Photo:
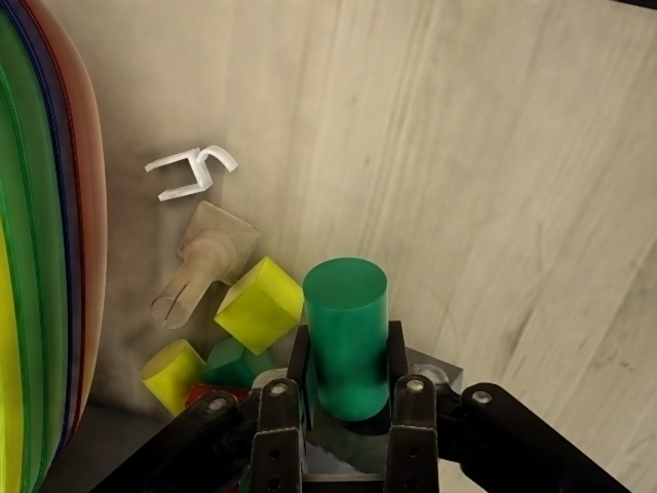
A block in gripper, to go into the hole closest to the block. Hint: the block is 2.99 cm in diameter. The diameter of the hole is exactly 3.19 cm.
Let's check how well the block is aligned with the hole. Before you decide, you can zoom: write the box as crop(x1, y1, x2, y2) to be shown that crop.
crop(240, 170, 550, 480)
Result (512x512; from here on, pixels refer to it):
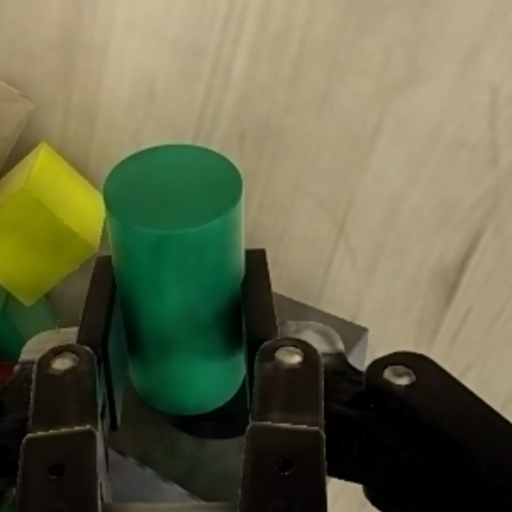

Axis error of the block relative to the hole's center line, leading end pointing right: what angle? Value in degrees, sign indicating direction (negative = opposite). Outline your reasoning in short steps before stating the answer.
Leading end at (187, 364)
50 mm back along its center line: (175, 217)
If it were straight, that would be at (186, 193)
The difference has a component of 10.1 px left
At about 4.46 px/mm, that's 10.1 / 4.46 = 2.3 mm
Its back end leans asin(2.3 / 50) = 3° that way, so its leading end points right
So: 3

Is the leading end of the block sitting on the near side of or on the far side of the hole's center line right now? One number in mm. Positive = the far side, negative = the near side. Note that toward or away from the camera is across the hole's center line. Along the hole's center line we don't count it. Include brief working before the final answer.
Leading end at (187, 364), hole at (213, 389)
Gap along the axis ≈ 4.4 mm
Pushed straight in, it lands at (187, 377)
Its miss has a component of 11.0 px to the far side
Scale that way ≈ 2.83 px/mm
Offset = 11.0 / 2.83 = 3.9 mm
So: 3.9

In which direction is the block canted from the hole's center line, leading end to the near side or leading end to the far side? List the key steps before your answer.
If it were straight, the block would be seen about 48° from end-on
It's seen about 38° from end-on
Its back end leans 48 - 38 = 10° to the near side, so its leading end points to the far side
So: far side
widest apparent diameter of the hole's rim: 126 px
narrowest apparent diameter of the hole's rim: 92 px
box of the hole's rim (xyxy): [150, 347, 276, 439]
